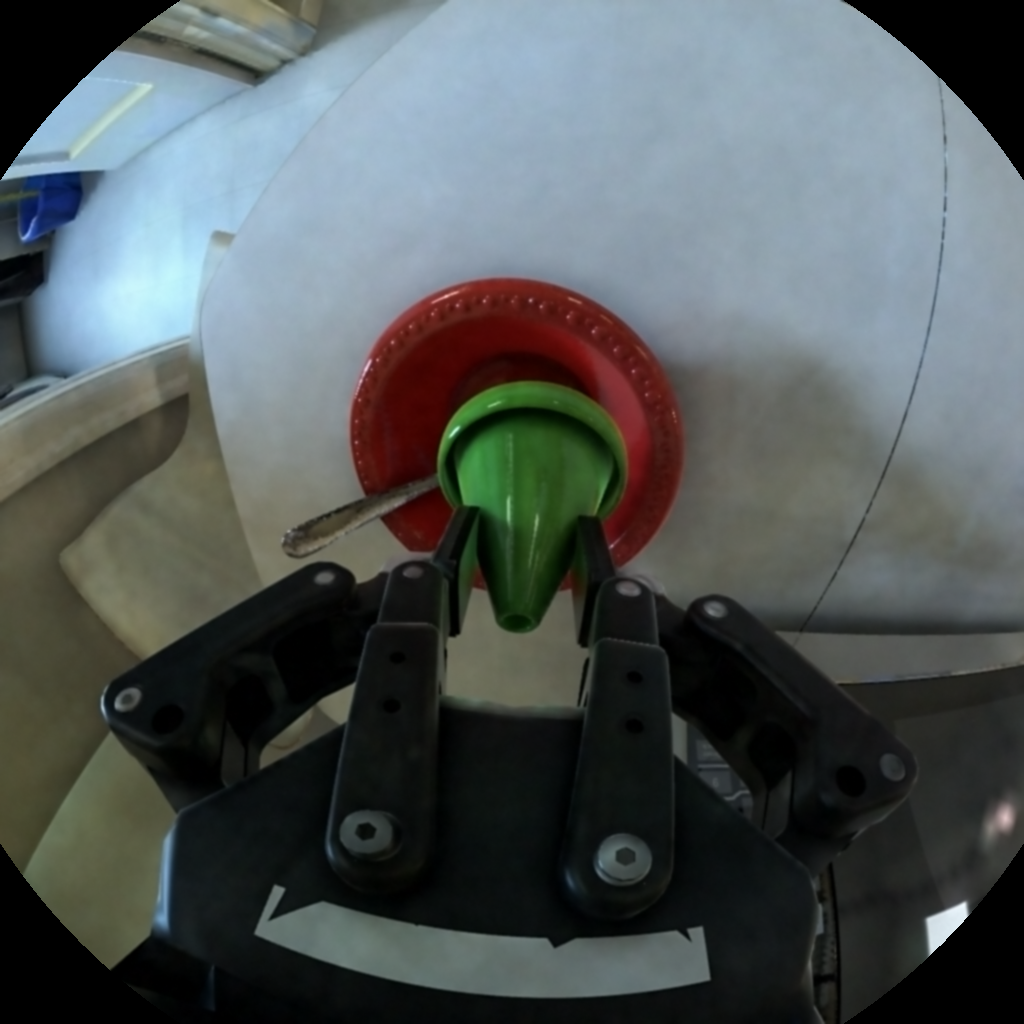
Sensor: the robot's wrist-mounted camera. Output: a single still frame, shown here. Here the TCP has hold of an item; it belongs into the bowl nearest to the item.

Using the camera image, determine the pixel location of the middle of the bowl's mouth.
[503, 467]
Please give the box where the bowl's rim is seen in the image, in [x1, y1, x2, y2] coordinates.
[361, 302, 664, 588]
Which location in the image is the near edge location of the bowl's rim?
[562, 313]
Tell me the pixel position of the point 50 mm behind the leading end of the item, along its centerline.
[524, 566]
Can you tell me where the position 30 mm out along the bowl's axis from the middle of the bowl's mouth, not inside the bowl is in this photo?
[487, 503]
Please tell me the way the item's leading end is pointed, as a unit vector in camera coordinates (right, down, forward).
[0.09, -0.70, 0.71]
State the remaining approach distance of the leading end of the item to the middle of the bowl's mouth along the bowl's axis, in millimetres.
12 mm
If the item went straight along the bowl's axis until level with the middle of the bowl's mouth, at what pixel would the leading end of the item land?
[537, 450]
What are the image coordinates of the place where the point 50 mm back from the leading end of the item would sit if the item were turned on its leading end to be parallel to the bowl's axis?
[509, 537]
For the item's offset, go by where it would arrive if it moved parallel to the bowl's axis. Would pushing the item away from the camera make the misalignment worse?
No
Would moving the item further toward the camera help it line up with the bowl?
No
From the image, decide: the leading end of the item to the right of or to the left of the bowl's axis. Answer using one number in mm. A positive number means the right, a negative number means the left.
10
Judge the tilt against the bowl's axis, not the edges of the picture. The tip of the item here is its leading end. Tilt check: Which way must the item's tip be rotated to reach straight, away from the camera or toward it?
The tip must be rotated 10° away from the camera.
